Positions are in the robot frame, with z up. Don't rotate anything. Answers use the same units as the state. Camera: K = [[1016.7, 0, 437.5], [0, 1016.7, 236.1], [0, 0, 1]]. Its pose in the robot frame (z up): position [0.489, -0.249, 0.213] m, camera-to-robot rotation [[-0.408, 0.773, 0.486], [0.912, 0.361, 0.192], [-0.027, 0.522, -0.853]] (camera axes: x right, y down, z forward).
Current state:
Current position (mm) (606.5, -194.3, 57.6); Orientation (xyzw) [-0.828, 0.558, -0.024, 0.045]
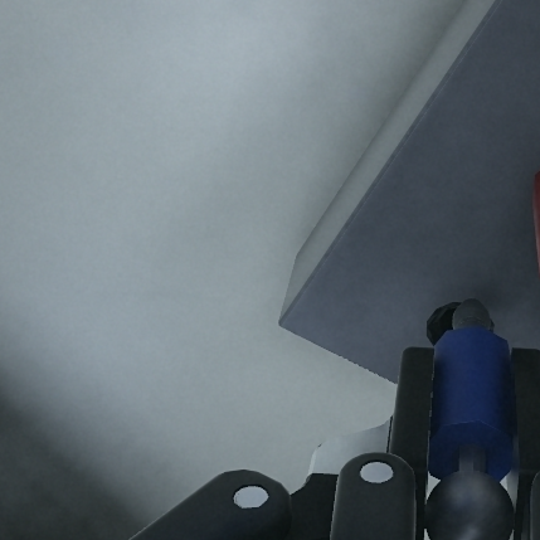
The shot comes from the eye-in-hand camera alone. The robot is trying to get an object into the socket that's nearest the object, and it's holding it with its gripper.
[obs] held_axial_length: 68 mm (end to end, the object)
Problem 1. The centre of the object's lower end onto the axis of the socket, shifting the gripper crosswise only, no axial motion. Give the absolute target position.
(615.3, -193.0, 57.6)
